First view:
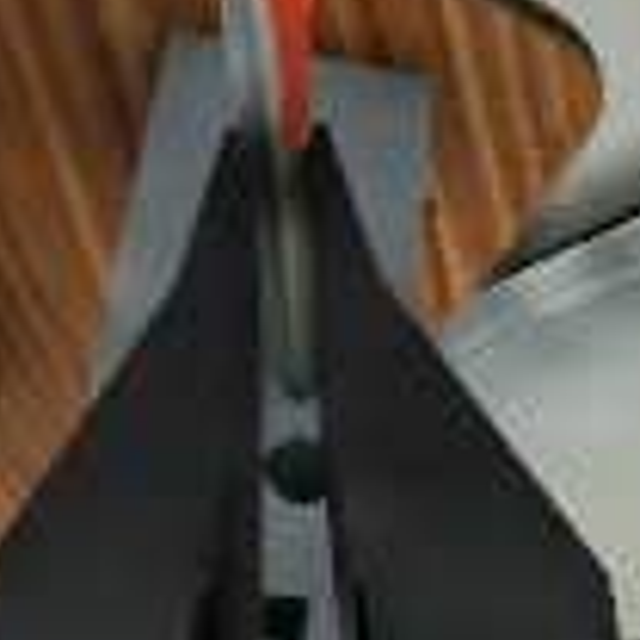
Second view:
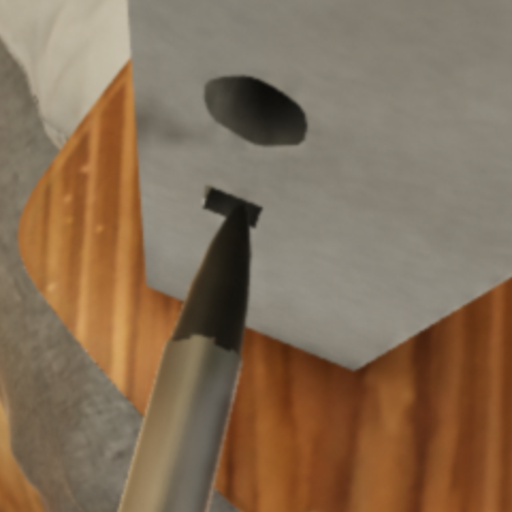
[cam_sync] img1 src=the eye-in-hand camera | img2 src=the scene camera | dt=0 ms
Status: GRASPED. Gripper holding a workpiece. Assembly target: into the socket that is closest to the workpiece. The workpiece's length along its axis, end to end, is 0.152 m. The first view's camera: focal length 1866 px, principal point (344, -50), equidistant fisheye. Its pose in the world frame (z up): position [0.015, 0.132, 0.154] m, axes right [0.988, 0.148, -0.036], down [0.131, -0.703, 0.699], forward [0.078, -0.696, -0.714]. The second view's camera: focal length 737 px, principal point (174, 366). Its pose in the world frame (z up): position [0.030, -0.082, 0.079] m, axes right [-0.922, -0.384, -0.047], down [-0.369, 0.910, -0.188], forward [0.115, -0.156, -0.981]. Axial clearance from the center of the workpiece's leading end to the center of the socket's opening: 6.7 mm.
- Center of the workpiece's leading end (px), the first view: (301, 400)
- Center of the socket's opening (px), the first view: (302, 470)
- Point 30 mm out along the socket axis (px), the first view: (329, 367)
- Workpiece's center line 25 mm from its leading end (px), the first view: (294, 339)
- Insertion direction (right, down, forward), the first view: [-0.15, 0.70, 0.70]
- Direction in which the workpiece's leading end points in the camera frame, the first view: [0.01, 0.56, 0.83]
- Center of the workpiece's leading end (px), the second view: (240, 208)
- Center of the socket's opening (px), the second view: (254, 113)
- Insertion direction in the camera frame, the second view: [0.38, -0.91, 0.16]
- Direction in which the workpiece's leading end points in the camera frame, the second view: [0.24, -0.90, 0.37]
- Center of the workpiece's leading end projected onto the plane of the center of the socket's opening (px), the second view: (262, 156)
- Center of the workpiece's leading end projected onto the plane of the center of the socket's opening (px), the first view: (295, 422)
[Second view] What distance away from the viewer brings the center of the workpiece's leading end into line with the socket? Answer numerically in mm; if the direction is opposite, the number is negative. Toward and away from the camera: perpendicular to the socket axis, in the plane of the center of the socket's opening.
-8
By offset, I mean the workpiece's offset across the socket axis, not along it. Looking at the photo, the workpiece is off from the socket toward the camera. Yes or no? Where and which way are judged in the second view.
No
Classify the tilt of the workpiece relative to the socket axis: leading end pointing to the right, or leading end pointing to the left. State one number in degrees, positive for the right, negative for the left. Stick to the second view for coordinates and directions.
-7
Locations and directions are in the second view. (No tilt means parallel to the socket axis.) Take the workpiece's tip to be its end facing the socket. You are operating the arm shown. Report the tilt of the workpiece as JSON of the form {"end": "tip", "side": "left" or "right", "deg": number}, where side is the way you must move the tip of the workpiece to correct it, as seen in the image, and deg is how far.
{"end": "tip", "side": "right", "deg": 7}
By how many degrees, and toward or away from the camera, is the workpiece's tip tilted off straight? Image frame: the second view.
13 degrees, away from the camera.
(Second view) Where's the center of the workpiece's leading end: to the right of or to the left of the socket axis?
Right
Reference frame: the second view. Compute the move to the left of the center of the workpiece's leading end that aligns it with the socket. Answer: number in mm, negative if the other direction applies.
+3
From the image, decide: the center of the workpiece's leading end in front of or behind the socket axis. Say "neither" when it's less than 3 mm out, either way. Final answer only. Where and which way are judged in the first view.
Behind
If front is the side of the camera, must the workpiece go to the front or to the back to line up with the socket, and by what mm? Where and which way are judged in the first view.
To the front, 8 mm.
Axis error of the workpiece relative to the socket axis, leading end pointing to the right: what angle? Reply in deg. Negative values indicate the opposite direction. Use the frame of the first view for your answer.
+7
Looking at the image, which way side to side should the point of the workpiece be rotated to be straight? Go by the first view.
Left
